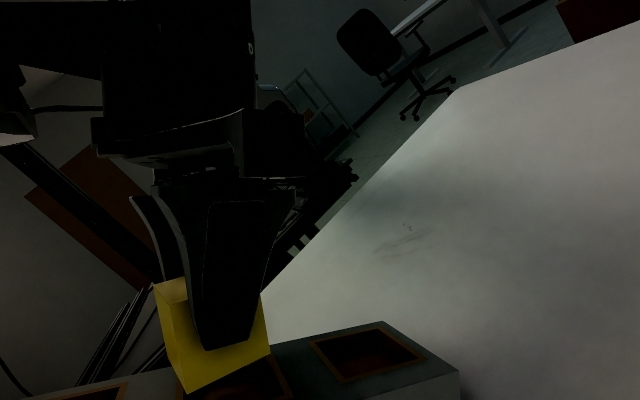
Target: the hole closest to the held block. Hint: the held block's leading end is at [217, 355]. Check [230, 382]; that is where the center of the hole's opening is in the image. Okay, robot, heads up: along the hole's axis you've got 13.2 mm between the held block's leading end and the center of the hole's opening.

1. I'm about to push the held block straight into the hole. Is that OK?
Not yet. Tilt the held block's tail end 6 deg right and 3 deg away from the camera, pivoting on its leading end. Twist it 14 deg clockwise, as seen from its tail end. Move the held block 5.5 mm right and 3.4 mm toward the camera. Then push it straight in.
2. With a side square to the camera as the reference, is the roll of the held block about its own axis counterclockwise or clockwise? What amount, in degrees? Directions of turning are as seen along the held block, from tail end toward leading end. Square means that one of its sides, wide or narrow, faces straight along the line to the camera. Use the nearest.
counterclockwise, 13 deg
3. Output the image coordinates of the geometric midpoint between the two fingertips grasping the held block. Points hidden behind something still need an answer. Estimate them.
[205, 330]
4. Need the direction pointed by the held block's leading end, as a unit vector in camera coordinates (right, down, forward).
[0.14, 0.98, 0.11]
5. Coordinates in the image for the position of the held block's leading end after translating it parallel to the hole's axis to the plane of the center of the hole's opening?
[219, 381]
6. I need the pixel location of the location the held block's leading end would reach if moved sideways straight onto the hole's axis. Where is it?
[229, 356]
